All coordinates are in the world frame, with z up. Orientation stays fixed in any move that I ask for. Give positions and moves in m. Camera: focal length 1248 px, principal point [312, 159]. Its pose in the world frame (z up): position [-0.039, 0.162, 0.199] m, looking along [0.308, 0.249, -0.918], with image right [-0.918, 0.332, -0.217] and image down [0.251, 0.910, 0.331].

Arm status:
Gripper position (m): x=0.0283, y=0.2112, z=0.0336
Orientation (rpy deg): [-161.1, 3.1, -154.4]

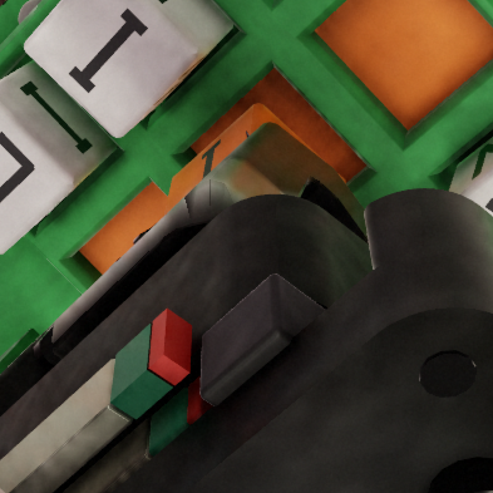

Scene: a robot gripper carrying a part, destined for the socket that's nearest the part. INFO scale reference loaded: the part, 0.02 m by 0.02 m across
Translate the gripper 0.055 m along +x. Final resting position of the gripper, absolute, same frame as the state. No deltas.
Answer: x=0.0833, y=0.2112, z=0.0336

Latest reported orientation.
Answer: [-161.1, 3.1, -154.4]

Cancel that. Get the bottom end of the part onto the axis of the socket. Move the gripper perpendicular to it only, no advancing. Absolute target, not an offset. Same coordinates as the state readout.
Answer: x=0.0270, y=0.2103, z=0.0336
